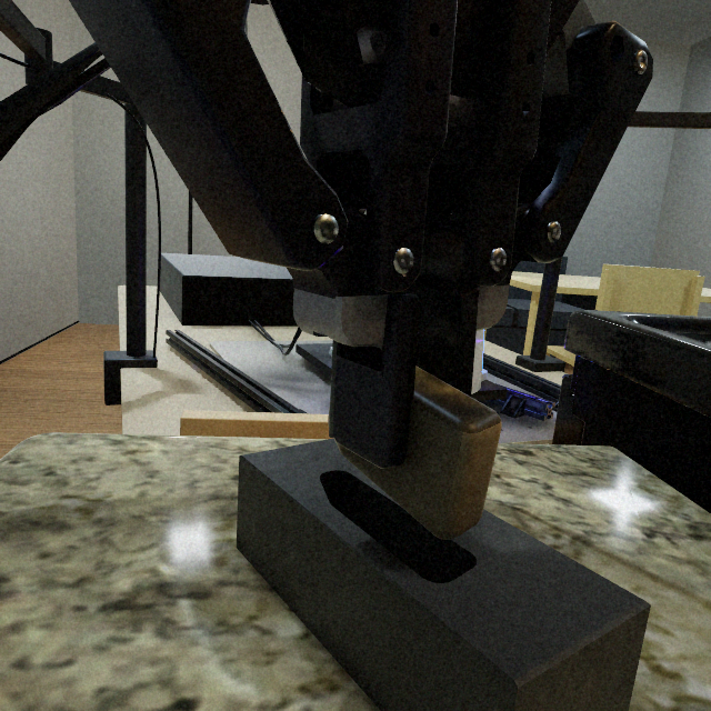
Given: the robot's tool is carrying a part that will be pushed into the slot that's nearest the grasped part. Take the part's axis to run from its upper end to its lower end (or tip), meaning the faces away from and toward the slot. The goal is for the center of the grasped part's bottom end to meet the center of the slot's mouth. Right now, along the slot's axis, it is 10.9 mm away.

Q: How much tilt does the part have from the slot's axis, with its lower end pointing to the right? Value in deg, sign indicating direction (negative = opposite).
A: -4
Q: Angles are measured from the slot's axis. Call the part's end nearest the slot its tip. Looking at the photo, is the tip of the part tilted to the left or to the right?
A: To the left.
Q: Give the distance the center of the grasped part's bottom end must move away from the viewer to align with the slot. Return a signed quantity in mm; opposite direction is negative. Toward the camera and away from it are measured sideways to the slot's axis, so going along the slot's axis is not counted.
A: -0.6
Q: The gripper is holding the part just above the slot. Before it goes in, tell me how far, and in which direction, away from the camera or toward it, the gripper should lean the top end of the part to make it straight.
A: 6 degrees, away from the camera
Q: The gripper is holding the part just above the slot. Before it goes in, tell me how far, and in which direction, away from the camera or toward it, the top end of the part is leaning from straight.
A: 6 degrees, toward the camera
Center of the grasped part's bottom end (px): [386, 475]
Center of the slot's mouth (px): [380, 517]
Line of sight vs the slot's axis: 62°
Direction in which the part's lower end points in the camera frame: [-0.13, 0.94, 0.33]
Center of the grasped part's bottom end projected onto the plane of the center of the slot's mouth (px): [382, 516]
